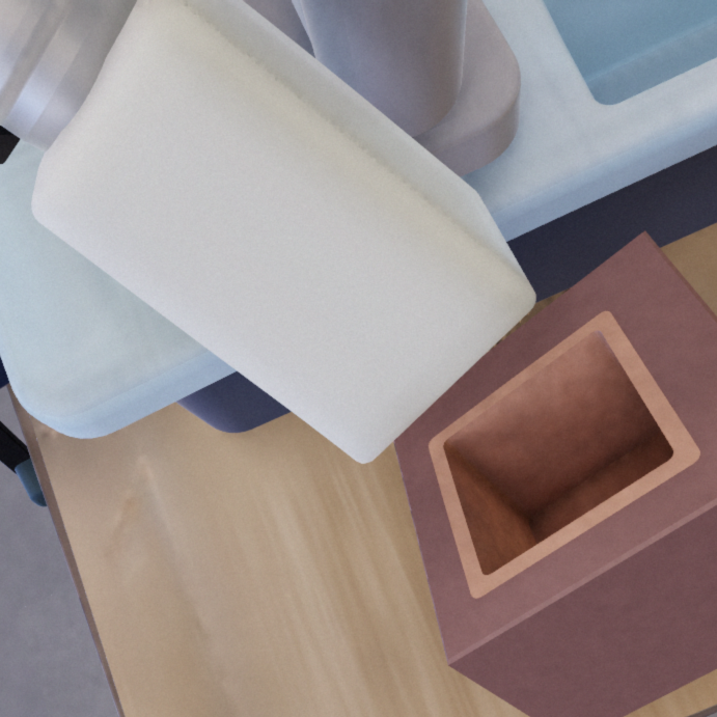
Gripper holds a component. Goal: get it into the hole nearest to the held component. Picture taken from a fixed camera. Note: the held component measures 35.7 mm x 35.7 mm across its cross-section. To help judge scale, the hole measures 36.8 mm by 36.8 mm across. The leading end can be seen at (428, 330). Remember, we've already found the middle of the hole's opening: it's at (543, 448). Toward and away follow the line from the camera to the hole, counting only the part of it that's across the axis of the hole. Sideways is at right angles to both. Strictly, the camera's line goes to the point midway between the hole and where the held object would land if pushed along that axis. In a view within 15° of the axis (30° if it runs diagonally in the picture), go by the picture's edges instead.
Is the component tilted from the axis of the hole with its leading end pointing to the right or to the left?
Right
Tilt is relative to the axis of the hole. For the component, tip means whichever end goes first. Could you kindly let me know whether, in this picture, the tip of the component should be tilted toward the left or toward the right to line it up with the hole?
The tip should be tilted toward the left.
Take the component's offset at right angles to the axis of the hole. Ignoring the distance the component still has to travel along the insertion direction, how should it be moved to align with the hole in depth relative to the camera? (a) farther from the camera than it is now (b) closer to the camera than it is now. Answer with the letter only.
b
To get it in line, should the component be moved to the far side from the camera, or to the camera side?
To the camera side, 4.1 mm.
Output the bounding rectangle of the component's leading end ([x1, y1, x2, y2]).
[343, 198, 546, 471]
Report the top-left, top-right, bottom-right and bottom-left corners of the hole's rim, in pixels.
(441, 442), (598, 327), (677, 454), (483, 578)
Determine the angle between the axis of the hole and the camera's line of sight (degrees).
48°
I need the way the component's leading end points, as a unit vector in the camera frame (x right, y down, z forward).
[0.73, 0.41, 0.54]
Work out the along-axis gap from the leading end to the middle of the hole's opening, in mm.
31.0 mm
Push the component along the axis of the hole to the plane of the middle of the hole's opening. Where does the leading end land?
(533, 436)
